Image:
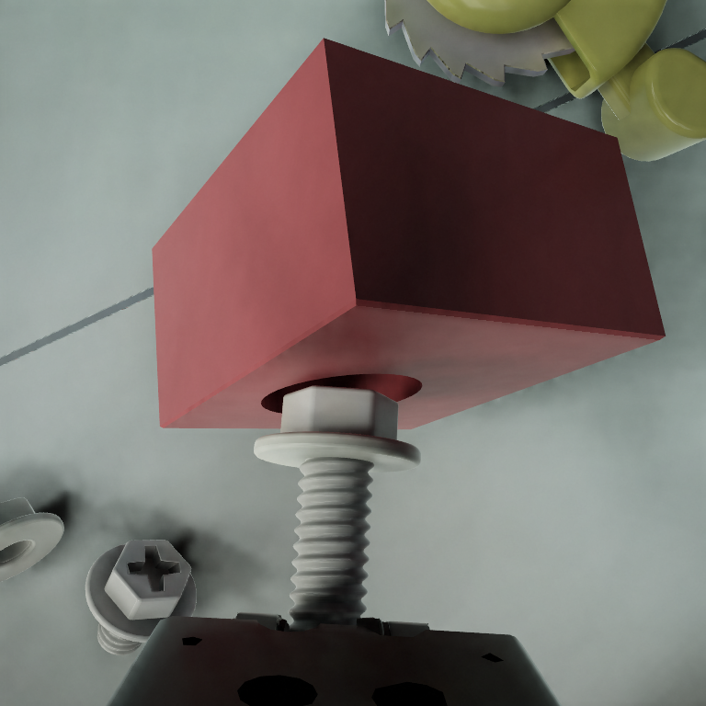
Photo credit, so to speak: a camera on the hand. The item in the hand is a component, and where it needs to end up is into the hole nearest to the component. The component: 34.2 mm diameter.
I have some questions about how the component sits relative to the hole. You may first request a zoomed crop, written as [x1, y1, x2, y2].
[70, 270, 500, 700]
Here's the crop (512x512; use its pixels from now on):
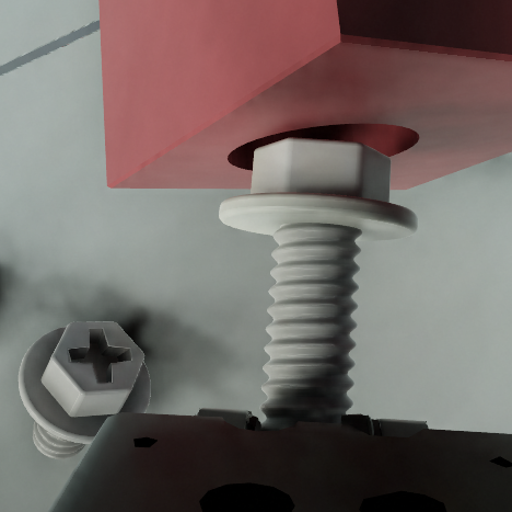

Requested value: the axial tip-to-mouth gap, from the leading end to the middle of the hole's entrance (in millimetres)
2.1 mm

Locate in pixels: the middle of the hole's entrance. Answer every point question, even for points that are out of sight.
[323, 150]

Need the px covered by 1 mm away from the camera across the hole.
1.2

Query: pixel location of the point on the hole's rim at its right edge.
[419, 139]

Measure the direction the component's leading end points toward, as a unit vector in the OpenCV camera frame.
[0.06, -0.96, 0.27]

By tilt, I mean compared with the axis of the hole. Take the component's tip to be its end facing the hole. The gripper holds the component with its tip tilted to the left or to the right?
The tip is tilted to the right.

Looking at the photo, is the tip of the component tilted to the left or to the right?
To the right.

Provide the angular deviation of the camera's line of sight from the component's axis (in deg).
77°

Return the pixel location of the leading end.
[323, 150]

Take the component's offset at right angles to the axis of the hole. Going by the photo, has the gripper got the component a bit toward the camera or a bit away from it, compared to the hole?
A bit toward the camera, 9.1 mm.

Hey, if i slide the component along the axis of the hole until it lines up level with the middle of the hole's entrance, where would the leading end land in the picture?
[321, 138]

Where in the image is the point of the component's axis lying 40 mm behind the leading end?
[307, 389]
